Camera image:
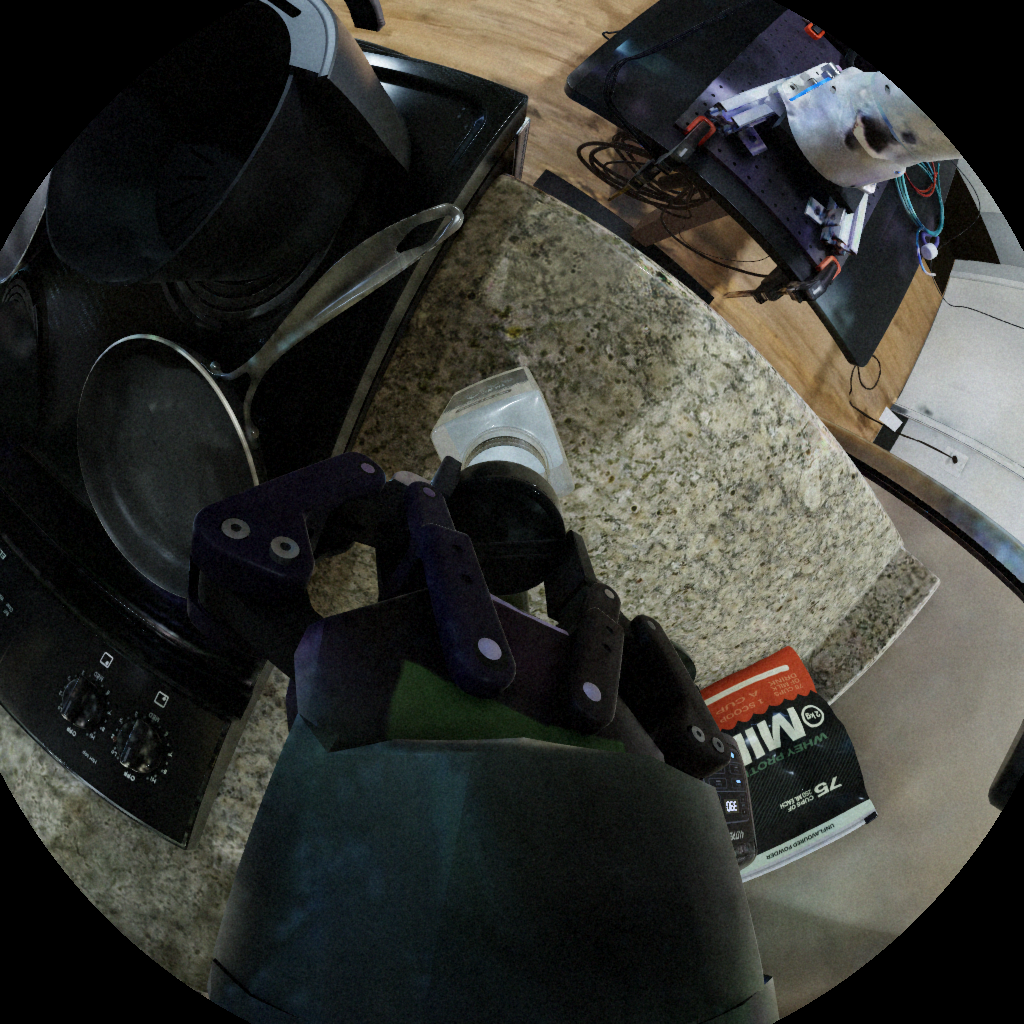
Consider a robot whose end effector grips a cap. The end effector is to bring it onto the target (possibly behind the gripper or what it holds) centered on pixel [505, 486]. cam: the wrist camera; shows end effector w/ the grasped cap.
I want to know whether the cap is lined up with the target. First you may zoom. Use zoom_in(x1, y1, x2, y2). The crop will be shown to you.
zoom_in(370, 380, 610, 620)
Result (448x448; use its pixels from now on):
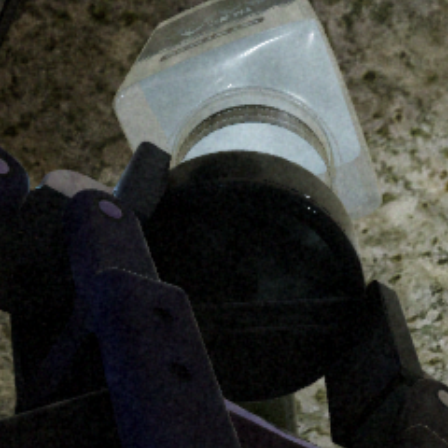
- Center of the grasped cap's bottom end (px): (240, 260)
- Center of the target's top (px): (252, 199)
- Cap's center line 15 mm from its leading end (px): (236, 293)
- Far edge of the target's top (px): (252, 273)
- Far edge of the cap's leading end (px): (242, 356)
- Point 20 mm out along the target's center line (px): (253, 230)
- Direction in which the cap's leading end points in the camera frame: [0.02, -0.46, 0.89]
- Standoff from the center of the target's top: 42.4 mm
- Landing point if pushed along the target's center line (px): (241, 188)
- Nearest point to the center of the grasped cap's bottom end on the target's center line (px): (254, 273)
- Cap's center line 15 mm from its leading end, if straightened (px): (240, 294)

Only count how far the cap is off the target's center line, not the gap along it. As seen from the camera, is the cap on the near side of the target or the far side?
near

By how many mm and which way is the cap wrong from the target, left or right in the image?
3.2 mm left

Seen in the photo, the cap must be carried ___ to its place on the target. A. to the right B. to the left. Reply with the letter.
A

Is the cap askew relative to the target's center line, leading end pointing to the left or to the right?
Right

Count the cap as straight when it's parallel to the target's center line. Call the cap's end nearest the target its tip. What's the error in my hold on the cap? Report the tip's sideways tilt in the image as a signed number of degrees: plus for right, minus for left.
3°
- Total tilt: 3°
